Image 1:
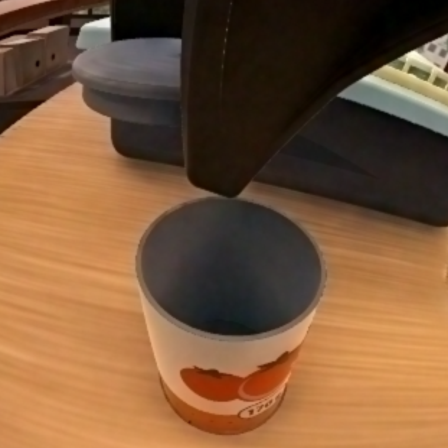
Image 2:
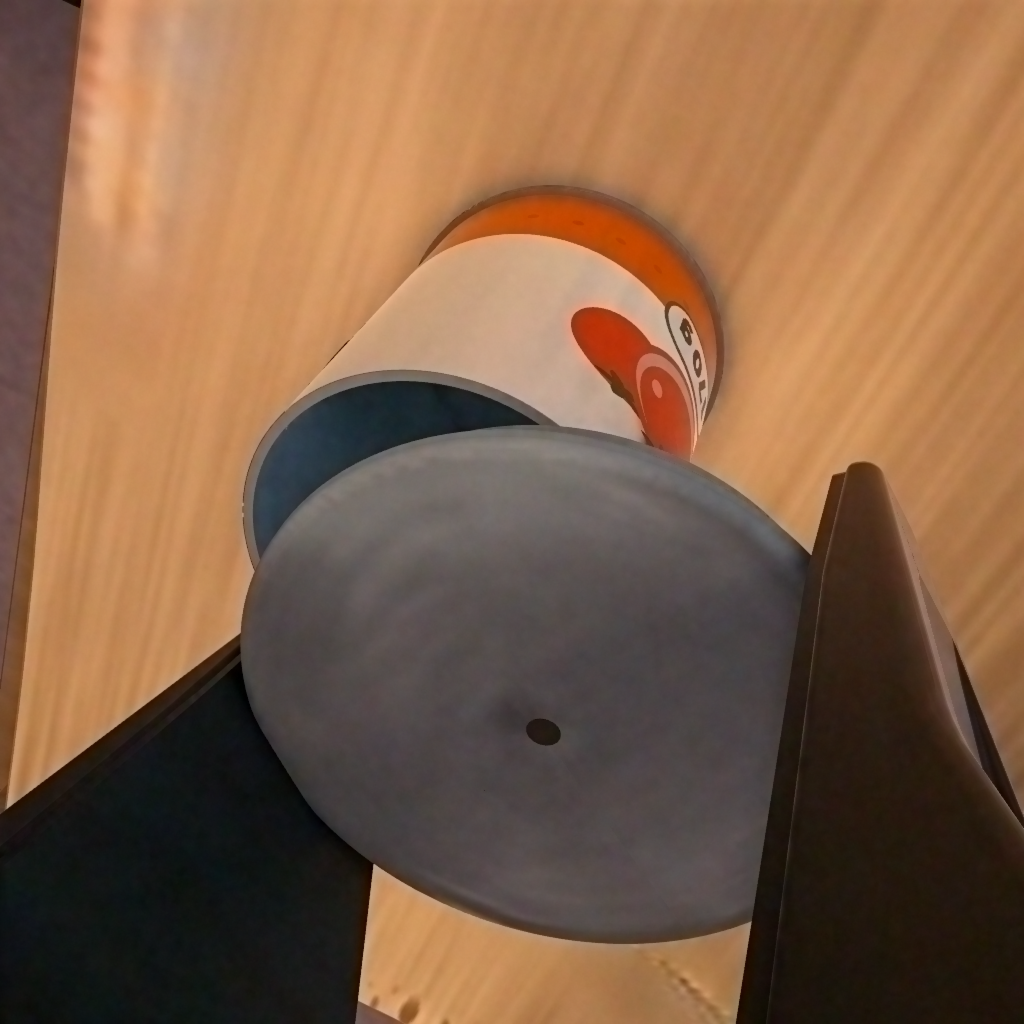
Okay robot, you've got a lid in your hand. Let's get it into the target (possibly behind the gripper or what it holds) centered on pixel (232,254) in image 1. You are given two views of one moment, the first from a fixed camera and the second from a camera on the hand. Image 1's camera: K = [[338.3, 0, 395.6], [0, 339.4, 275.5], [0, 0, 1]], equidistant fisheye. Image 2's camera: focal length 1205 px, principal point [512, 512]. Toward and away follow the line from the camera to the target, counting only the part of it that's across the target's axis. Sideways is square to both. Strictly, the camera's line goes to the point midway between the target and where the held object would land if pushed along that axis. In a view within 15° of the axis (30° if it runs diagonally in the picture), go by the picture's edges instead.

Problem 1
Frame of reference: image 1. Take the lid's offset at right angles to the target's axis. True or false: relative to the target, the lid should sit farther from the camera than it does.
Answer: False
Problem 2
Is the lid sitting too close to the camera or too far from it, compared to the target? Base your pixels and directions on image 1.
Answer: Too far
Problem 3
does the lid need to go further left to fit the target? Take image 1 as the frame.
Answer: no
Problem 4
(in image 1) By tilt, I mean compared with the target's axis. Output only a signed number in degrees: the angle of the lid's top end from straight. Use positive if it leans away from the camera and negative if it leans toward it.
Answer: 1.8
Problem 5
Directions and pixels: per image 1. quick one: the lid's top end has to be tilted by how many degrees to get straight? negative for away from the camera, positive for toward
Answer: +1.8°
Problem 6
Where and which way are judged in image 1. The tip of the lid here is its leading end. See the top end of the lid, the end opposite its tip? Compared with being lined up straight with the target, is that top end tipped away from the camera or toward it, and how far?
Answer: Away from the camera, 1.8 degrees.
